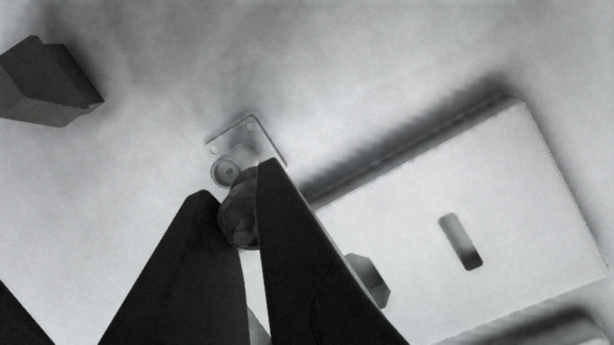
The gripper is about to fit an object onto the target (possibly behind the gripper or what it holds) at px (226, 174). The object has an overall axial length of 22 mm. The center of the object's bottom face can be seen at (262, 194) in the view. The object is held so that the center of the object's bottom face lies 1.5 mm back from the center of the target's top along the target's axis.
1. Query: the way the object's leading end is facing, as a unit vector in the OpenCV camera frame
[0.07, -0.31, 0.95]
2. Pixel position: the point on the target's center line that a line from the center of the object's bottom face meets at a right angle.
(224, 176)
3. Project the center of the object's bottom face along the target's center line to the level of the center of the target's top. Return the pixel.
(263, 192)
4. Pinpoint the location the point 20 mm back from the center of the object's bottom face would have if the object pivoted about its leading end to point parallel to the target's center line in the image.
(235, 231)
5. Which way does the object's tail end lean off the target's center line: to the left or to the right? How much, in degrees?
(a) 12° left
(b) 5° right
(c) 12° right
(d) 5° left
b
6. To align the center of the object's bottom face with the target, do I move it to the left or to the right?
Left
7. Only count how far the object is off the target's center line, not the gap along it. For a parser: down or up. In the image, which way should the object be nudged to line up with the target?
up
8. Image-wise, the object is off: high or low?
Low
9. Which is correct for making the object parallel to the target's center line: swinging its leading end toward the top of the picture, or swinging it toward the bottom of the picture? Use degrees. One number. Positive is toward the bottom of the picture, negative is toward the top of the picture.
1
